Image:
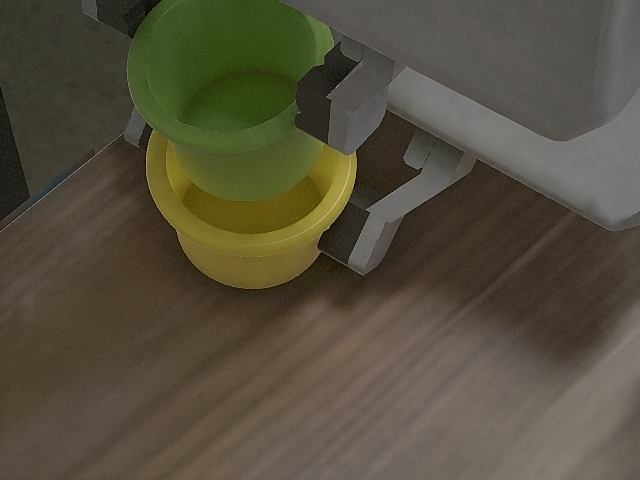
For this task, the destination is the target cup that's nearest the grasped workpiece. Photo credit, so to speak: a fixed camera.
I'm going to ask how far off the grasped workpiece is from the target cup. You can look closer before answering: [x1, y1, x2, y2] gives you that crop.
[60, 20, 380, 340]
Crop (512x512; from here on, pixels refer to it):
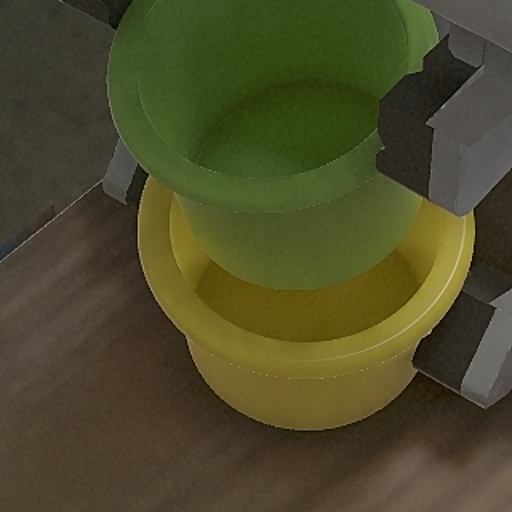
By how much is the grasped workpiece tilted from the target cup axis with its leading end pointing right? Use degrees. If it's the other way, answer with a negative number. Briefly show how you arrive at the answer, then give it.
Leading end at (304, 184)
30 mm back along its center line: (277, 84)
If it were straight, that would be at (300, 86)
The difference has a component of 23.1 px left
At about 6.56 px/mm, that's 23.1 / 6.56 = 3.5 mm
Its back end leans asin(3.5 / 30) = 7° that way, so its leading end points right
Answer: 7
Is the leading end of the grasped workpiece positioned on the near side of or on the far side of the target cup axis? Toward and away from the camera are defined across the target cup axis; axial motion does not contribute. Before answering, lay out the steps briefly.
Leading end at (304, 184), target cup at (305, 219)
Gap along the axis ≈ 4.4 mm
Pushed straight in, it lands at (304, 198)
Its miss has a component of 21.5 px to the far side
Scale that way ≈ 5.34 px/mm
Offset = 21.5 / 5.34 = 4.0 mm
Answer: Far side
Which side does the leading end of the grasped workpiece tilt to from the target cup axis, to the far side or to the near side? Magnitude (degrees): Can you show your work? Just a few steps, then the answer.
Leading end at (304, 184)
30 mm back along its center line: (277, 84)
If it were straight, that would be at (300, 86)
The difference has a component of 2.6 px to the far side
At about 5.57 px/mm, that's 2.6 / 5.57 = 0.5 mm
Its back end leans asin(0.5 / 30) = 1° that way, so its leading end points to the near side
Answer: Near side, 1°
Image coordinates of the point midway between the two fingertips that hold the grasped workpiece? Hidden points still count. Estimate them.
(273, 85)
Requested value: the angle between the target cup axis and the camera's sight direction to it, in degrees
29°
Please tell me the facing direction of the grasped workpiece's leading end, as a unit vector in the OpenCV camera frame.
[0.10, 0.46, 0.88]
